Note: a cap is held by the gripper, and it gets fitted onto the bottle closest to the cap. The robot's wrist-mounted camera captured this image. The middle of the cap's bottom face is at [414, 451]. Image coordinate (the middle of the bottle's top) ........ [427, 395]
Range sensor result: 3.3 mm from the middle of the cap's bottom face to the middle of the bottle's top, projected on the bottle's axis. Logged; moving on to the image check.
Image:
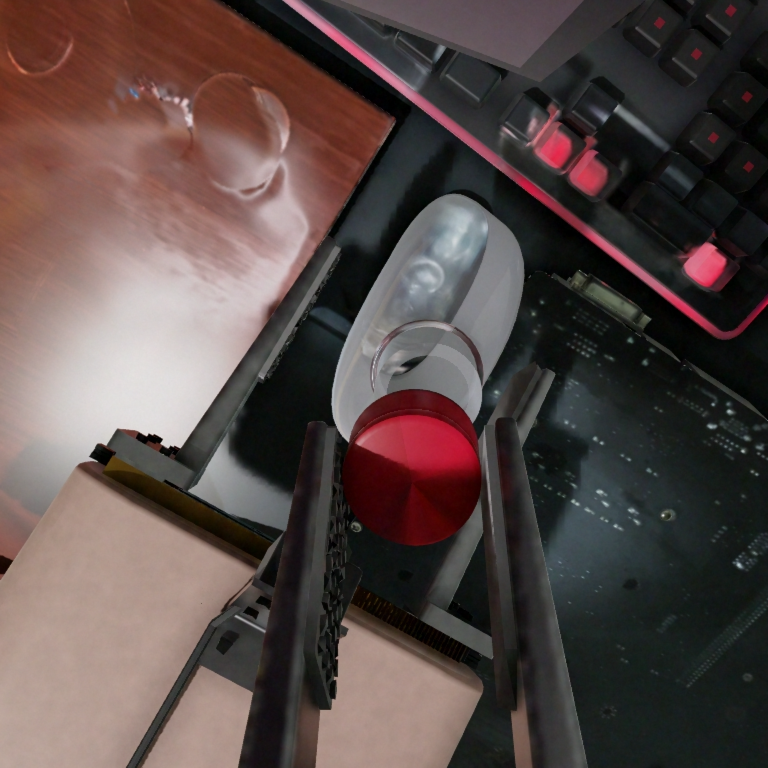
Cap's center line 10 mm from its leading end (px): [413, 468]
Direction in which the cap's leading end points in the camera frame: [0.06, -0.27, 0.96]
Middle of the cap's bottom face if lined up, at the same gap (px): [428, 399]
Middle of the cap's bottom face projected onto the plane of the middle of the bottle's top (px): [414, 446]
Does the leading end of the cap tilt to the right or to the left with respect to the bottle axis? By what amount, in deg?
Right, 1°
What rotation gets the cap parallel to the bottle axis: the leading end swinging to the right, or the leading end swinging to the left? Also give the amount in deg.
Left, 1°
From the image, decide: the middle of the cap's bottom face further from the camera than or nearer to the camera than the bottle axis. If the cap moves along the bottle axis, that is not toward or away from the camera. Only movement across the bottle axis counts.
Further
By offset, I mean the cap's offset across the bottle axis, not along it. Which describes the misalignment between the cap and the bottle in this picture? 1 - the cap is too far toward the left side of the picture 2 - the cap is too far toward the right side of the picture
1
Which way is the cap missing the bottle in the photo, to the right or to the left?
It's missing it to the left.
